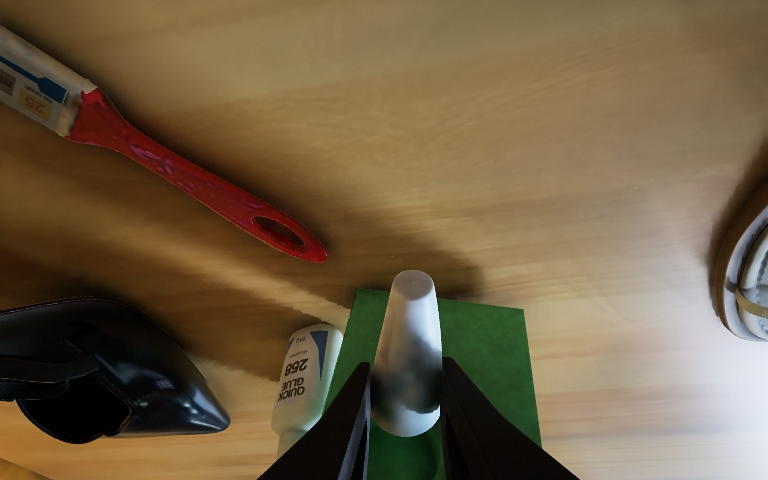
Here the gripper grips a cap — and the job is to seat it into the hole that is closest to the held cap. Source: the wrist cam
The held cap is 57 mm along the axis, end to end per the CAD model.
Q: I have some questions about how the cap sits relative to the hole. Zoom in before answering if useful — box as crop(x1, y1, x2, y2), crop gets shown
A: crop(280, 180, 580, 480)
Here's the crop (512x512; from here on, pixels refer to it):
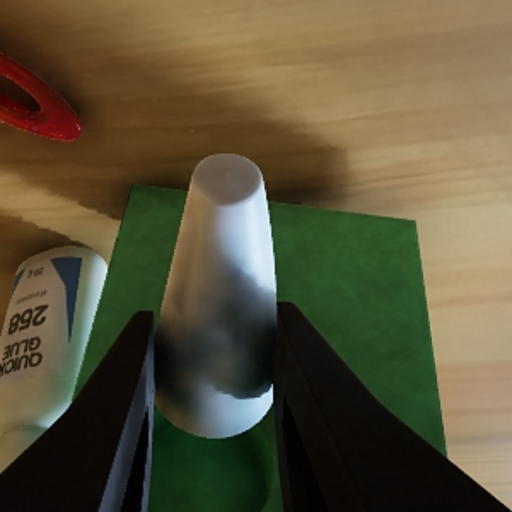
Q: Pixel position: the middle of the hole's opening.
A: (202, 461)
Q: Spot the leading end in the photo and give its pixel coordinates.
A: (211, 377)
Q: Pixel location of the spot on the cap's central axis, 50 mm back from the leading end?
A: (225, 207)
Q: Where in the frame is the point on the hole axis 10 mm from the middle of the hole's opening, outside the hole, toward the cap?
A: (203, 443)
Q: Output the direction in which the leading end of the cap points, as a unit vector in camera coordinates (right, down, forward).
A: [0.00, 0.73, 0.68]
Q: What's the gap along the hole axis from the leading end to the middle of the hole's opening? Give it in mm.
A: 26.4 mm
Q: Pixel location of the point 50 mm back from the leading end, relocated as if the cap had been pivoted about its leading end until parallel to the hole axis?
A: (227, 206)
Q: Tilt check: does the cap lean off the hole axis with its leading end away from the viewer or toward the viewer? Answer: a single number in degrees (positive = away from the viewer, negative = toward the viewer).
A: 0
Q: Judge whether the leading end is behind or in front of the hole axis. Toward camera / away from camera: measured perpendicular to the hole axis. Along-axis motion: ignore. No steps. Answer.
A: Behind
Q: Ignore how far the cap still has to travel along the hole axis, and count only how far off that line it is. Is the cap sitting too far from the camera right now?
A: Yes
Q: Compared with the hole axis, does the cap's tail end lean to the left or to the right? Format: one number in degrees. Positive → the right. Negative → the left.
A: 0
